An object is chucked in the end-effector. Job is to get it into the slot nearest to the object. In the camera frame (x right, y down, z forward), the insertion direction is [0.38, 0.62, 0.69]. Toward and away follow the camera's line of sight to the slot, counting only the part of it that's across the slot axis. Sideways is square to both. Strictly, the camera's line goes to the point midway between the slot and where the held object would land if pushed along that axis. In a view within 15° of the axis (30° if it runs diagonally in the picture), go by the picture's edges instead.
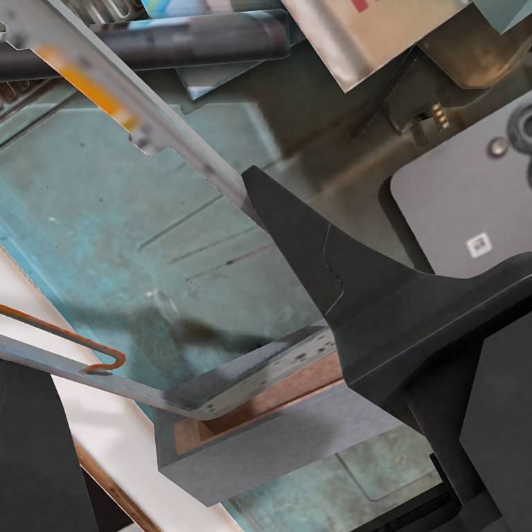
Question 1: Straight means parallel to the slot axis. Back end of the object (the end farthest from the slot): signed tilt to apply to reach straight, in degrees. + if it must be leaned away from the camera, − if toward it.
8°
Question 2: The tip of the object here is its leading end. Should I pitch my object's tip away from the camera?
No.
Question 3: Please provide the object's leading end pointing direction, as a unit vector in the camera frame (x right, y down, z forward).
[0.50, 0.39, 0.78]
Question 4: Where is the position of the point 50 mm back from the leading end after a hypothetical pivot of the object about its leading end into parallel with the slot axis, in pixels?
(229, 283)
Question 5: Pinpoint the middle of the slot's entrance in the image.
(294, 386)
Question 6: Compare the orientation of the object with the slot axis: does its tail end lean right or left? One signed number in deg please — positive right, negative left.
-13
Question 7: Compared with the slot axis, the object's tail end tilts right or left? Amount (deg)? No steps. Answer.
Left, 13°
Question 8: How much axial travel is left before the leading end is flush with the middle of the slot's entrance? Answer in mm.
9.5 mm
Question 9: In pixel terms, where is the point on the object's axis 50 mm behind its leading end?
(209, 324)
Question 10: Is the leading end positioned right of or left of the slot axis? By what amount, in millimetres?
Right, 2.4 mm
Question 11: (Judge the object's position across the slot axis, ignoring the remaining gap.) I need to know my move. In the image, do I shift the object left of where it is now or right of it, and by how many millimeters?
Left of it, 2.4 mm
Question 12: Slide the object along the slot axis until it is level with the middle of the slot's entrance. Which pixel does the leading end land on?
(299, 381)
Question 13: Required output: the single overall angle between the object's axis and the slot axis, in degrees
16°
